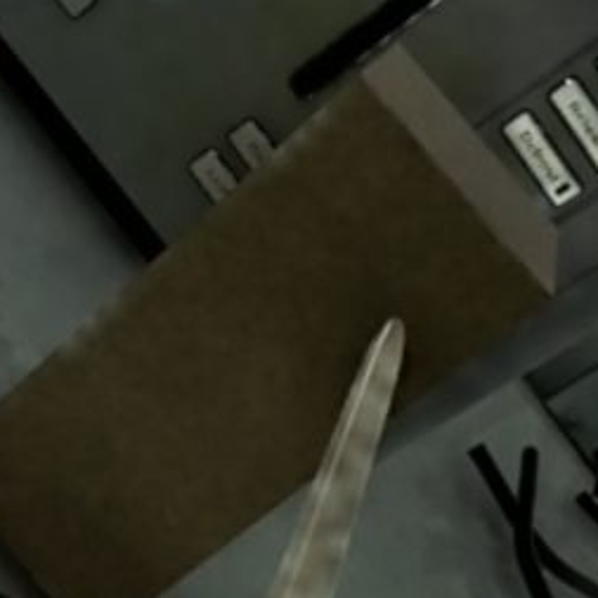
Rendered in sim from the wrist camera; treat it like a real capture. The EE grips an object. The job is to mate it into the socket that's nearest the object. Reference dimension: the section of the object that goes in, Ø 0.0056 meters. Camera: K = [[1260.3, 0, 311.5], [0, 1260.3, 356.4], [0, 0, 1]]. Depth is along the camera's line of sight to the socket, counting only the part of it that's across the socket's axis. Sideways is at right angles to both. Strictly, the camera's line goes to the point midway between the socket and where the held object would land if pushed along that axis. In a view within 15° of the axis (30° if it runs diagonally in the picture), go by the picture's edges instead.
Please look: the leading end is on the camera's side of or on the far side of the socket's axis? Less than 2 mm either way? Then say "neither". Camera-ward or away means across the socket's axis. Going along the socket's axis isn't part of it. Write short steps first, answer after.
Leading end at (395, 324), socket at (388, 364)
Gap along the axis ≈ 4.9 mm
Pushed straight in, it lands at (399, 315)
Its miss has a component of 50.2 px towards the camera
Scale that way ≈ 5.63 px/mm
Offset = 50.2 / 5.63 = 8.9 mm
So: camera's side
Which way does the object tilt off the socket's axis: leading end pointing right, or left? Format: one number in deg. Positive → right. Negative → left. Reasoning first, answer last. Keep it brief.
Leading end at (395, 324)
50 mm back along its center line: (349, 455)
If it were straight, that would be at (340, 450)
The difference has a component of 10.7 px right
At about 8.03 px/mm, that's 10.7 / 8.03 = 1.3 mm
Its tail end leans asin(1.3 / 50) = 1° that way, so its leading end points left
So: -1
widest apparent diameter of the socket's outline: 52 px
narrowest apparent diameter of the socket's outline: 47 px
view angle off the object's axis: 20°
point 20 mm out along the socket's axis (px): (369, 409)
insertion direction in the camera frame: [0.20, -0.34, 0.92]
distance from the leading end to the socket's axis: 9.0 mm
